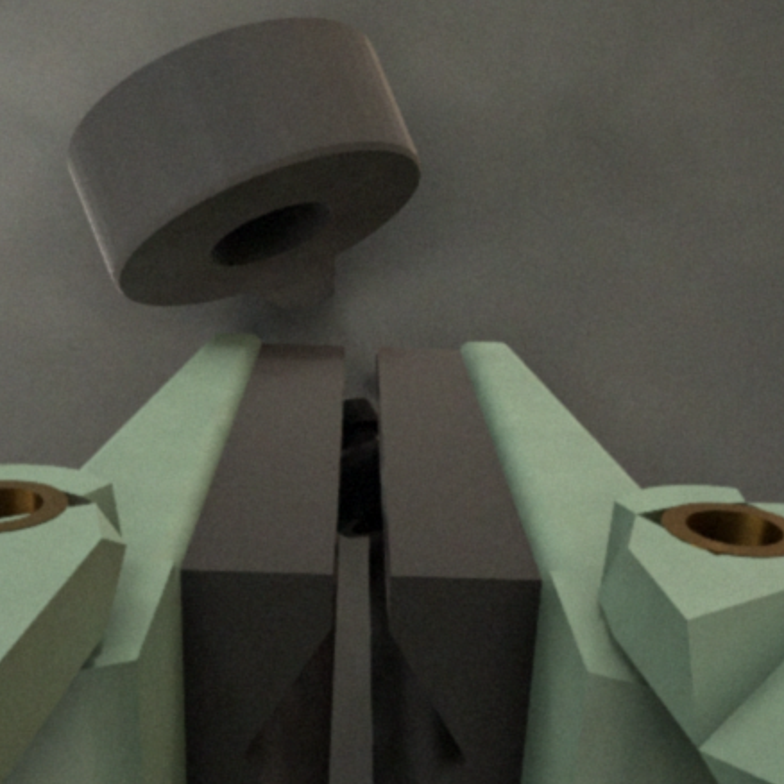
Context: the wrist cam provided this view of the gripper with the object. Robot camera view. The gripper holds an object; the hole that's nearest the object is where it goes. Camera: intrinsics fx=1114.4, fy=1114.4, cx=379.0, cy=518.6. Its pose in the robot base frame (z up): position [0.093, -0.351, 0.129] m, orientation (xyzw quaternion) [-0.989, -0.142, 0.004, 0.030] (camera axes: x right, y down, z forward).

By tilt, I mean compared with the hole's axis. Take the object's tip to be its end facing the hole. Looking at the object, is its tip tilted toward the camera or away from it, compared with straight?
away

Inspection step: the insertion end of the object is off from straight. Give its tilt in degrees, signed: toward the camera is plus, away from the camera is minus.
-13°

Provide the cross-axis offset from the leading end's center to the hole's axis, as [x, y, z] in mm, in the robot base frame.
[-0.1, -0.1, 1.6]

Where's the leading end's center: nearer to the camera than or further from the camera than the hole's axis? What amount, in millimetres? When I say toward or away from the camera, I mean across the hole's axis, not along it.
1.6 mm further

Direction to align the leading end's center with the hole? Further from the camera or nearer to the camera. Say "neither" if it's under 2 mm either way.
neither

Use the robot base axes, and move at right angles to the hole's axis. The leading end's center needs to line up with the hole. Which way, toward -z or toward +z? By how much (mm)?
1.6 mm +z
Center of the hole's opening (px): x=272, y=235
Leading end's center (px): x=343, y=407
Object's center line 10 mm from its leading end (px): x=376, y=506
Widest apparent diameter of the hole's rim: 132 px
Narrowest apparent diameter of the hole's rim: 43 px
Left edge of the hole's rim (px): x=210, y=260
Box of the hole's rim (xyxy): [210, 202, 333, 266]
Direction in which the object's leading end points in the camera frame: [-0.31, -0.91, 0.28]

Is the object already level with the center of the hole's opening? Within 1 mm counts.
No
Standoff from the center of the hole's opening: 16.7 mm
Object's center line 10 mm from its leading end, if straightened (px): x=383, y=508
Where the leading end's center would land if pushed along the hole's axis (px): x=275, y=240
